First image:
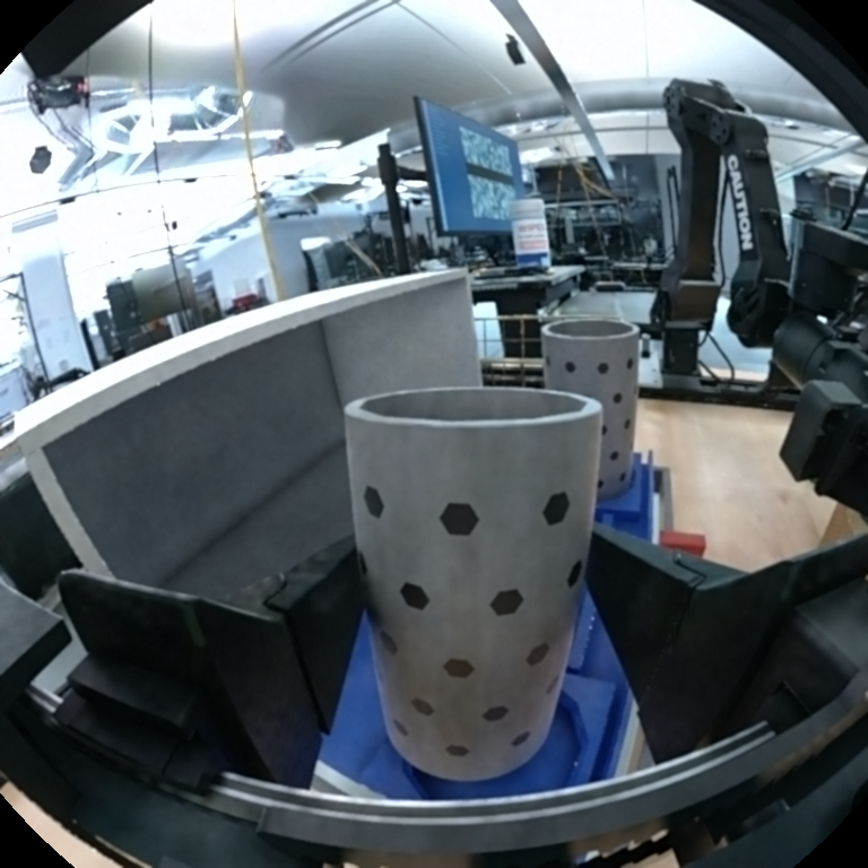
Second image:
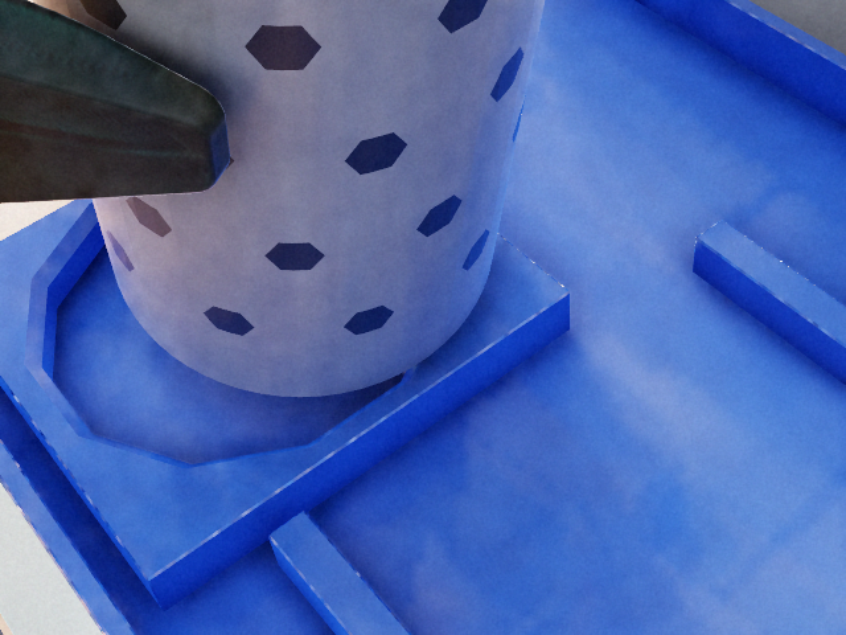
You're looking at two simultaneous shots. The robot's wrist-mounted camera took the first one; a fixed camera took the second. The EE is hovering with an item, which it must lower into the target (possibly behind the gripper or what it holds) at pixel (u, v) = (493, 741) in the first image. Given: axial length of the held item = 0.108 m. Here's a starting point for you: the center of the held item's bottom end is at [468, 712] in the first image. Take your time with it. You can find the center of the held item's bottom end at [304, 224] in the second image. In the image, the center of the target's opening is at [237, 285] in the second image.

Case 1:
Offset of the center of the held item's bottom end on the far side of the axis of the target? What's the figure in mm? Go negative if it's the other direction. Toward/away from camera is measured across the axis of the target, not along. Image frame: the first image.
10.1
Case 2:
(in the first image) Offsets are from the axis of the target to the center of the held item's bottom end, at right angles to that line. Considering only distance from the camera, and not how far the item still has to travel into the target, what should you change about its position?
Move it closer to the camera
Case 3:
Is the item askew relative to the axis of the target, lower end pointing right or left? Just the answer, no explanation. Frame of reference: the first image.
left
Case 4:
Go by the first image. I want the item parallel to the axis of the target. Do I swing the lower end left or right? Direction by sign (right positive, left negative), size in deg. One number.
8.0
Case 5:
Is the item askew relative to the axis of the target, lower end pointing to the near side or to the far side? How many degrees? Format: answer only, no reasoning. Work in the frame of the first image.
near side, 12.3°
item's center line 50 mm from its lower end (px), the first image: [471, 609]
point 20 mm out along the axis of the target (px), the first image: [491, 722]
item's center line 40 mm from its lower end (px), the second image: [296, 48]
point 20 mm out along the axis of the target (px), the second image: [208, 192]
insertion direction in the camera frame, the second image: [0.10, 0.65, 0.76]
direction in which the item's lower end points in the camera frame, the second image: [-0.06, 0.48, 0.88]
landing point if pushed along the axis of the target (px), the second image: [313, 264]
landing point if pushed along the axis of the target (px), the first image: [470, 721]
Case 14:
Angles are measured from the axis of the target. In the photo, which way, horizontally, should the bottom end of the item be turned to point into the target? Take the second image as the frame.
Right
